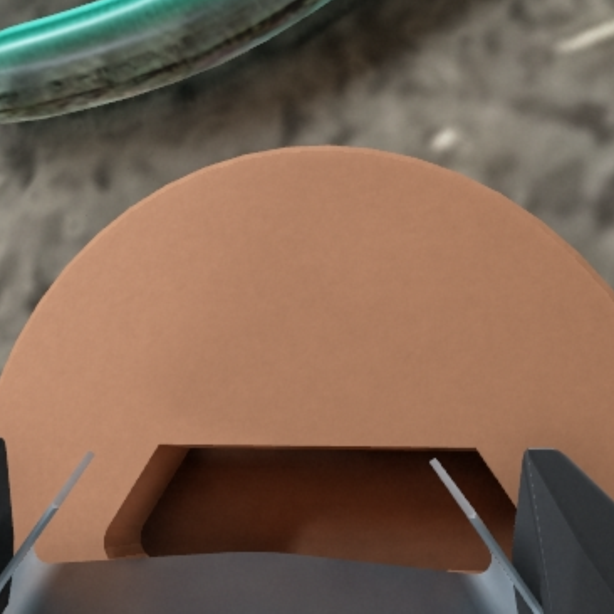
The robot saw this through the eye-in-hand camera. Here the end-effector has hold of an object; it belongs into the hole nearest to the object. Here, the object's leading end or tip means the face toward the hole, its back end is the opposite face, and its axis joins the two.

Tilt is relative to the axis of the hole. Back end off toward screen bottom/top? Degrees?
Toward screen bottom, 12°
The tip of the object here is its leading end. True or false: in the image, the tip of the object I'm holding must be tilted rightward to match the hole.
True
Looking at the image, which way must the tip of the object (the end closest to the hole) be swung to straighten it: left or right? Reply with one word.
right
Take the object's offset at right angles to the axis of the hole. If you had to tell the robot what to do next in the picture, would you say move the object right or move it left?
I'd say move it right.
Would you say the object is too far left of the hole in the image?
Yes
